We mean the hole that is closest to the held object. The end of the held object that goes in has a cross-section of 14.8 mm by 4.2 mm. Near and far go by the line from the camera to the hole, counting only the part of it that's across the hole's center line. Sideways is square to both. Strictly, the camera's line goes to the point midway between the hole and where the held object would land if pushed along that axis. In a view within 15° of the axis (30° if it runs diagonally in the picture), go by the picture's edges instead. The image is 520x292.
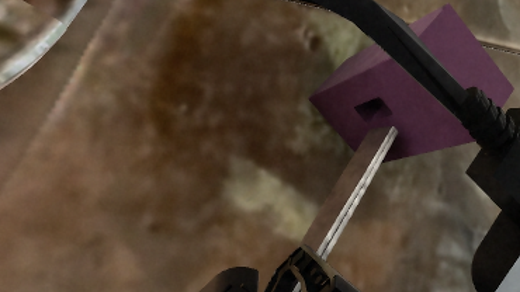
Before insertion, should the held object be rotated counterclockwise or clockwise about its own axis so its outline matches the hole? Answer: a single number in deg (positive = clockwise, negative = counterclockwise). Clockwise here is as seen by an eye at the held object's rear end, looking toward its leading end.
-10
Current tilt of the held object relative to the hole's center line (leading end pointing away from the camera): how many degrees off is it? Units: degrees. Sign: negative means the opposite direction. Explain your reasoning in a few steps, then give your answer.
Leading end at x=384, y=130
50 mm back along its center line: x=324, y=231
If it were straight, that would be at x=310, y=220
The difference has a component of 0.6 px away from the camera
At about 0.98 px/mm, that's 0.6 / 0.98 = 0.6 mm
Its rear end leans asin(0.6 / 50) = 1° that way, so its leading end points towards the camera
Answer: -1
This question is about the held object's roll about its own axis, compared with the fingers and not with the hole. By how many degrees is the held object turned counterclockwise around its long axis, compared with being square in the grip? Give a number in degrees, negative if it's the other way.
-9
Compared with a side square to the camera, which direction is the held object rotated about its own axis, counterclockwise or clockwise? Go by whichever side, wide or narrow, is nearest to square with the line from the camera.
Clockwise
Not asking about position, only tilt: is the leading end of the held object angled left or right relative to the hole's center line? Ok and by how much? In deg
7° left
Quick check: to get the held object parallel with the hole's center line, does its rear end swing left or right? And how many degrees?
7° left
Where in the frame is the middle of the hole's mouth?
x=372, y=110
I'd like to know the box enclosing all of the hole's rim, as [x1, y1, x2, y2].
[353, 96, 394, 123]
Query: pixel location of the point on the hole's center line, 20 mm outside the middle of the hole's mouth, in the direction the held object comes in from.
x=345, y=142
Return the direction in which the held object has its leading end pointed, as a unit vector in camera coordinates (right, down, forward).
[0.45, -0.69, 0.57]
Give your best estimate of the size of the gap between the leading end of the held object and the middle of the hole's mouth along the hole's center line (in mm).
2.1
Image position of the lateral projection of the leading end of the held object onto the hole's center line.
x=370, y=113
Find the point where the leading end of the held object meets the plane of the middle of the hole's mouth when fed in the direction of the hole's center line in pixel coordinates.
x=386, y=126
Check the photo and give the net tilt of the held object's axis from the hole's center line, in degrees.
7
